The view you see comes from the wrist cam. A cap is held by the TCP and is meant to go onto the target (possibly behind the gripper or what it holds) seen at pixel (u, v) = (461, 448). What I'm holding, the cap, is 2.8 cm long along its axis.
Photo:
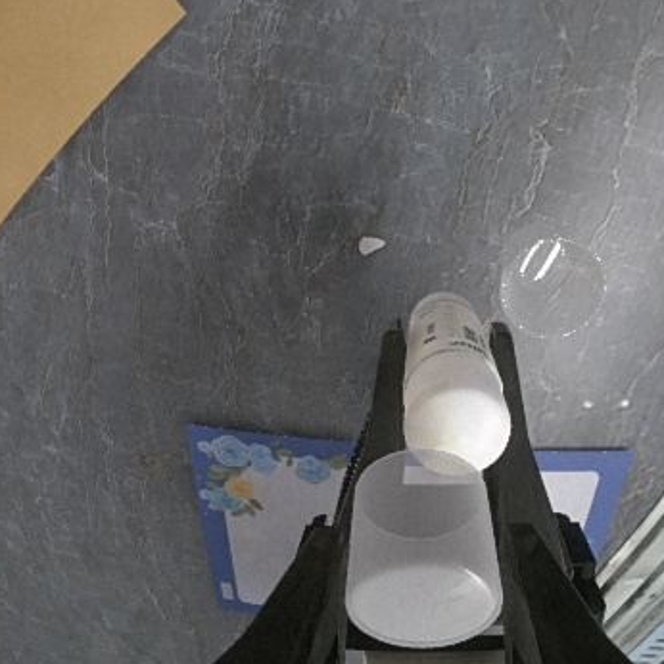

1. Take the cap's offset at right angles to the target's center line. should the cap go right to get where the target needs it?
yes
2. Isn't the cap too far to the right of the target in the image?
No
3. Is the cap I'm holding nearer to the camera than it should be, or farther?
It's farther than it should be.
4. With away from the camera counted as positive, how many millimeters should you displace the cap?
-1.2 mm
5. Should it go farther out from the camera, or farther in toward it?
Farther in toward the camera, 1.2 mm.
